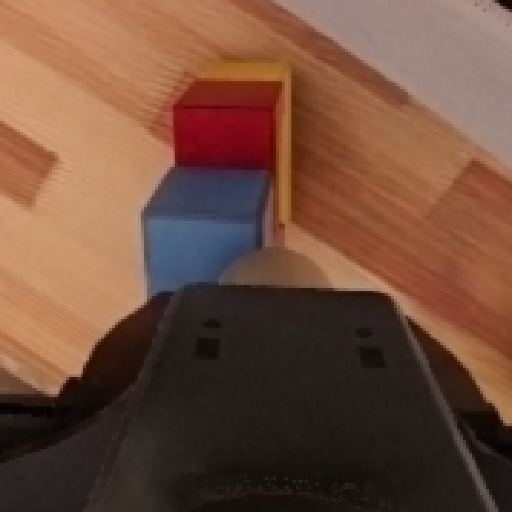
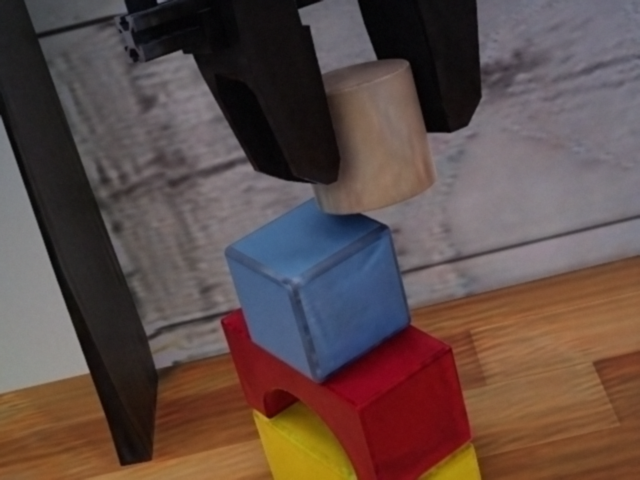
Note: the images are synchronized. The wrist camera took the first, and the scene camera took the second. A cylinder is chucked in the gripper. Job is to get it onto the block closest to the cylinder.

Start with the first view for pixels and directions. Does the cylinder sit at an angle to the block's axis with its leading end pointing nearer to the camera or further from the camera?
Further

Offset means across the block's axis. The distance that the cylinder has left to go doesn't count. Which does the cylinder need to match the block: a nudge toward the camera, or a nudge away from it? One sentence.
It needs a nudge toward the camera.

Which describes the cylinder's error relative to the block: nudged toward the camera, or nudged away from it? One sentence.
It's nudged away from the camera.

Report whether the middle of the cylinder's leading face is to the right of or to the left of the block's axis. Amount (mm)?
Right, 19.6 mm

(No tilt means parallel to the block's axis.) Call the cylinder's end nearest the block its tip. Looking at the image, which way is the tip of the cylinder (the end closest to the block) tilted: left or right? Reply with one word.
left

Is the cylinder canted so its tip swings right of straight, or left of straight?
Left
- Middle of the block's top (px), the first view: (201,268)
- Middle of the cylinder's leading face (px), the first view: (275,306)
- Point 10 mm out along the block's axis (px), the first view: (192,292)
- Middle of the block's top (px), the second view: (304,235)
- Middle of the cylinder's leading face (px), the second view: (377,193)
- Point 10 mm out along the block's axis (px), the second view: (294,199)
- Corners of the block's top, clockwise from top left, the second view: (220,247), (318,191), (391,223), (289,285)
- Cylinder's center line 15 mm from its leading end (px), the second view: (361,133)
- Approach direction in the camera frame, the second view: [0.23, 0.84, 0.50]
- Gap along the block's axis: 4.0 mm
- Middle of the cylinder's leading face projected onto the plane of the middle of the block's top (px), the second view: (380,207)
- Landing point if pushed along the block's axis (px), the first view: (276,296)

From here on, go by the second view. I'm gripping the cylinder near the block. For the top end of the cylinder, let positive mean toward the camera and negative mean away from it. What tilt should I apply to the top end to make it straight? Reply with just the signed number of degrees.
13

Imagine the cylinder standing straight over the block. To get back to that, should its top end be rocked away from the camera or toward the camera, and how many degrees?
Toward the camera, 13 degrees.
